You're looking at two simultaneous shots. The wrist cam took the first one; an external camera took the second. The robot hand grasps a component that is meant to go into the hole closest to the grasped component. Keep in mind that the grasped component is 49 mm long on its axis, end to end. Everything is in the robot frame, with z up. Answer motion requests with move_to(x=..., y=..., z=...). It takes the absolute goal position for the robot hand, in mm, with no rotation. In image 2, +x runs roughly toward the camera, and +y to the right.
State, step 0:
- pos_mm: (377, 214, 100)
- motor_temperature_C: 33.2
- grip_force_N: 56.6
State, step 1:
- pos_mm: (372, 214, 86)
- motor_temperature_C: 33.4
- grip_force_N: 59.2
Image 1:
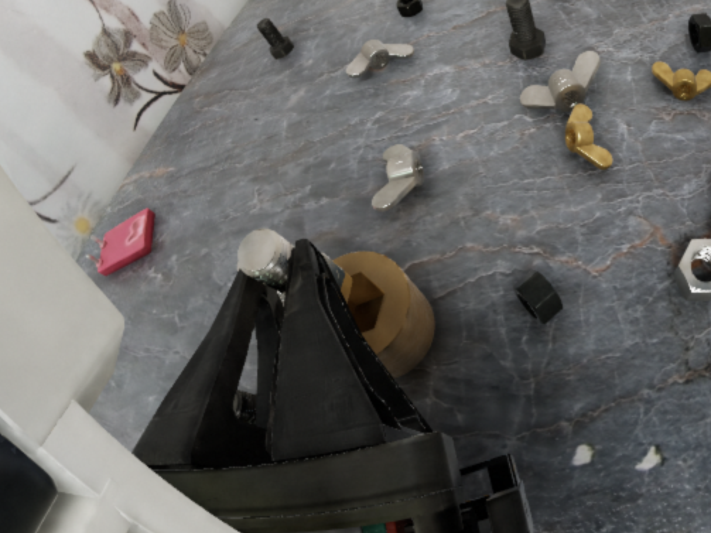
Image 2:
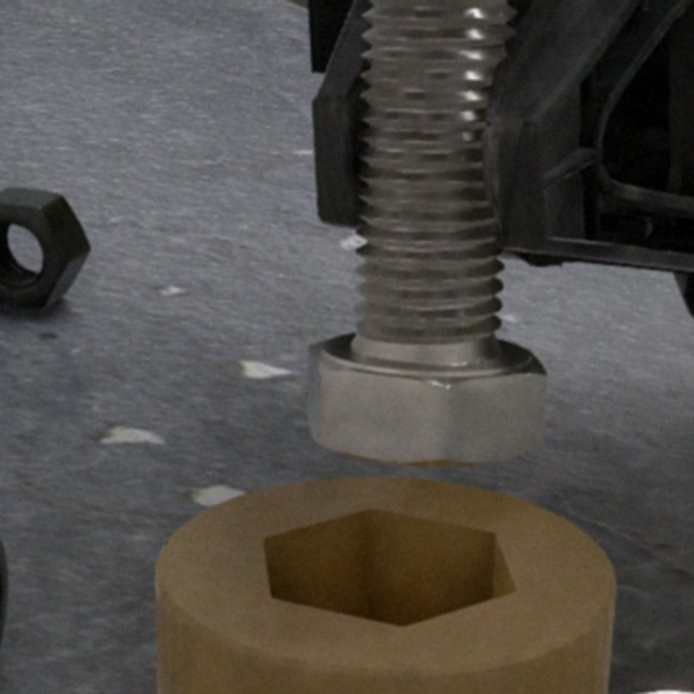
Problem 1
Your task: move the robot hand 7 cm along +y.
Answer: move_to(x=372, y=284, z=86)
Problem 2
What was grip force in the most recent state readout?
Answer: 59.2 N
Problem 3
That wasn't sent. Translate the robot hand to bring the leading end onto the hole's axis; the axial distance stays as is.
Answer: move_to(x=368, y=211, z=86)
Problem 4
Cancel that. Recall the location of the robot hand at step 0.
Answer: (377, 214, 100)
